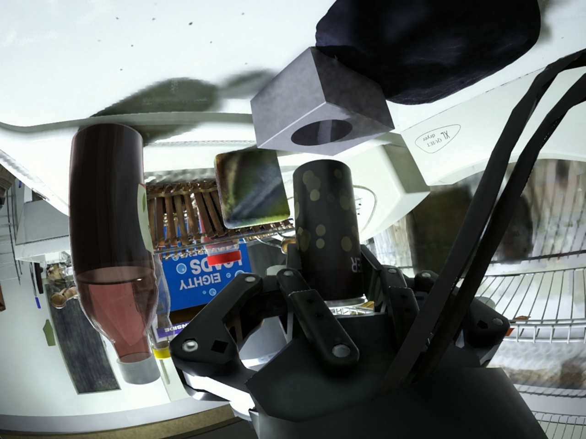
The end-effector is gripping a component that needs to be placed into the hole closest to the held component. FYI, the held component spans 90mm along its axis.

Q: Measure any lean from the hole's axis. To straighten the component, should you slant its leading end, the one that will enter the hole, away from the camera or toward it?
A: toward
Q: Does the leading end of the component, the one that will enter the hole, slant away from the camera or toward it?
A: away
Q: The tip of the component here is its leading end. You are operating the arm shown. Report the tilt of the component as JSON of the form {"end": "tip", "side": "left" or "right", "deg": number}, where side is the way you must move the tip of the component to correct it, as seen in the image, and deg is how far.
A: {"end": "tip", "side": "left", "deg": 5}
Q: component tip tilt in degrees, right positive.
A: 5
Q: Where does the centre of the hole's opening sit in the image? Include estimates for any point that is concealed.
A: (321, 133)
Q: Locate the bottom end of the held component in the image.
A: (321, 171)
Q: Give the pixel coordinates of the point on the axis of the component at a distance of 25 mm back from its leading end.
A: (325, 205)
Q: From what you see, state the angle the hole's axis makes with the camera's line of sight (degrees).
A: 68
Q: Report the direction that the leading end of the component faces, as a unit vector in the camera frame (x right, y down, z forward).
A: [-0.06, -0.96, 0.28]
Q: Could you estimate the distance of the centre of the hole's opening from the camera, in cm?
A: 19.0 cm
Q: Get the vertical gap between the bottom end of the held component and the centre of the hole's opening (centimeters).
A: 2.77
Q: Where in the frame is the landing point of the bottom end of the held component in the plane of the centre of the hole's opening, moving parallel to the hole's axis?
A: (313, 135)
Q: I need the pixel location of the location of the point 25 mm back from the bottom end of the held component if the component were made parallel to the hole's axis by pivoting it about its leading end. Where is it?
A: (328, 206)
